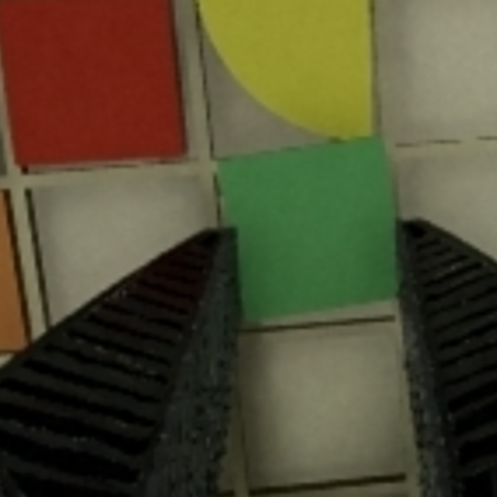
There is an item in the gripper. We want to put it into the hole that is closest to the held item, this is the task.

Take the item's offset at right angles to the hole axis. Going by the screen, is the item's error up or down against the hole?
The error is up on the screen.
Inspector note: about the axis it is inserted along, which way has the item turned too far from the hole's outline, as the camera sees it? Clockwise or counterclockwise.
counterclockwise
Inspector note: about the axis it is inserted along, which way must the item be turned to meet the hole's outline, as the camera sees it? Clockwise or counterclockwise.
clockwise
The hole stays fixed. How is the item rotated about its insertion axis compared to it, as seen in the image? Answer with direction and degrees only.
counterclockwise 5 degrees
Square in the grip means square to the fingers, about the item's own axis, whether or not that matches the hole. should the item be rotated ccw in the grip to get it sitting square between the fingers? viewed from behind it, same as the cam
no
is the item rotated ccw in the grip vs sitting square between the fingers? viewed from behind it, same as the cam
yes
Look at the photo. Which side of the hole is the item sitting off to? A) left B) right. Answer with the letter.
B
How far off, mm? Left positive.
-1.6 mm
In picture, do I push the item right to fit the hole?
No
